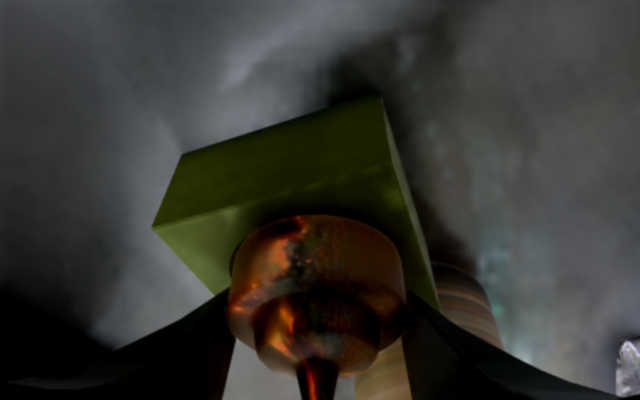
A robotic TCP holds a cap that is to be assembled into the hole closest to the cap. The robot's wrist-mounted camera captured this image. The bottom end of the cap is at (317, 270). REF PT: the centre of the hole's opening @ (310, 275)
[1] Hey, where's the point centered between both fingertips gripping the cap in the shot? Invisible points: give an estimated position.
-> (318, 284)
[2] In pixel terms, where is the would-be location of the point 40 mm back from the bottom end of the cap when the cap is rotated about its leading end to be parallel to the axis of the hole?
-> (315, 385)
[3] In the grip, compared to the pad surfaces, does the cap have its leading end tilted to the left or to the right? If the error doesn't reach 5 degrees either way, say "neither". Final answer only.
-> neither
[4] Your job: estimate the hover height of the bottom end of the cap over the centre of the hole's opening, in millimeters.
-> 2.9 mm
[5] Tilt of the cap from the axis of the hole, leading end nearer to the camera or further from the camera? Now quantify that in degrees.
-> Nearer, 2 degrees
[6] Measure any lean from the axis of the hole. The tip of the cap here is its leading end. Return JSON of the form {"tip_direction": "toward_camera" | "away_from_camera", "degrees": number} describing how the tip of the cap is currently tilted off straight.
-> {"tip_direction": "toward_camera", "degrees": 2}
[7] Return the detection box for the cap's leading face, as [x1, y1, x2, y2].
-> [234, 213, 401, 312]
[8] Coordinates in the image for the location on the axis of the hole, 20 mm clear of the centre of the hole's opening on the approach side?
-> (308, 325)
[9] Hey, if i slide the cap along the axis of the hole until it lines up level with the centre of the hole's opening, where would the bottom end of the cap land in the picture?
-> (318, 263)
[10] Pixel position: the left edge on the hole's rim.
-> (229, 273)
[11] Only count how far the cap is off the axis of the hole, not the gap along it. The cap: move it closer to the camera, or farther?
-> Farther
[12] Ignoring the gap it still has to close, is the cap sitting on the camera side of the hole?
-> Yes
